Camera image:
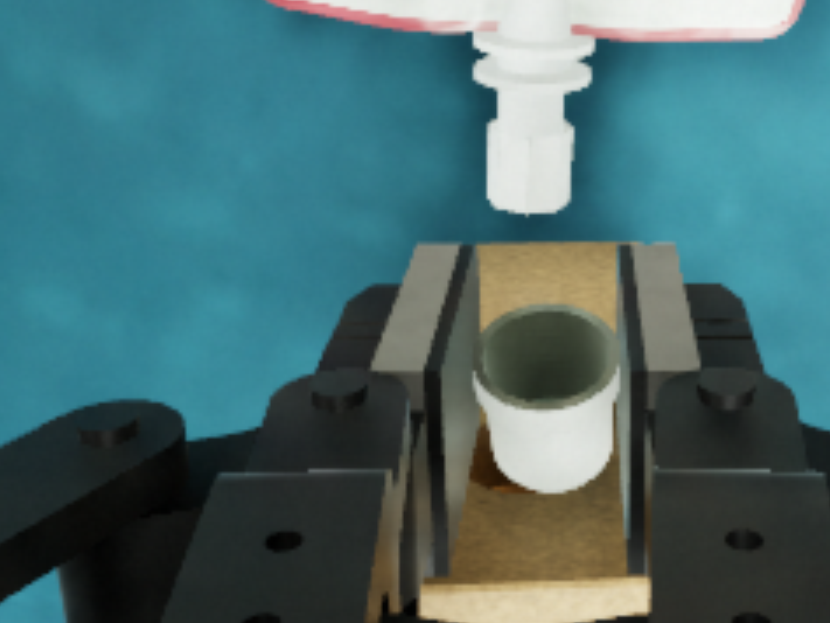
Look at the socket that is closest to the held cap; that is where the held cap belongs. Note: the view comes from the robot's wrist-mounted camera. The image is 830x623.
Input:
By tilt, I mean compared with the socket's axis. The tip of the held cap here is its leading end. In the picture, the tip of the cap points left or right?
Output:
right
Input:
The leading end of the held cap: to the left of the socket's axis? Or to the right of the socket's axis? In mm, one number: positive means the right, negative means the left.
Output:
3.8
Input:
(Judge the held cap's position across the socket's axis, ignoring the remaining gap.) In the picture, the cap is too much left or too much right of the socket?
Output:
Too much right
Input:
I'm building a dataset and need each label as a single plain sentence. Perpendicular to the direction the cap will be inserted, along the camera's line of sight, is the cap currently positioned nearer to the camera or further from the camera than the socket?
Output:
It is positioned nearer to the camera.
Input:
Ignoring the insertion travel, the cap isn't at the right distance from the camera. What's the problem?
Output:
It's too close to the camera.
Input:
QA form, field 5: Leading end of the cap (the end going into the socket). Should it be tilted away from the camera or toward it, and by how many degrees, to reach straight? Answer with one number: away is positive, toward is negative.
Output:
-17°
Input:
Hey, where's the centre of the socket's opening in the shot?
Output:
(522,454)
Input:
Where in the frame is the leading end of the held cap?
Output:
(553,453)
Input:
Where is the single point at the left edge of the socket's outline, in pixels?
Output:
(452,452)
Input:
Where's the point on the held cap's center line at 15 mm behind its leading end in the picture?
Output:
(547,366)
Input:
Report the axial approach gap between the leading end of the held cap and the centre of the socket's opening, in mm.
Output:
1.9 mm
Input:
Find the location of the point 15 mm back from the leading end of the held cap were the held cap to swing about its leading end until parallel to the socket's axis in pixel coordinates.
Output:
(556,342)
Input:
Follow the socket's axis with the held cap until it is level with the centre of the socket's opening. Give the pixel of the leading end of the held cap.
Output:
(553,466)
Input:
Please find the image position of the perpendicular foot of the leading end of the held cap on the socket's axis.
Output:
(522,440)
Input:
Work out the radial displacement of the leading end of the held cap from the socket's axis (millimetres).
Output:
4.6 mm
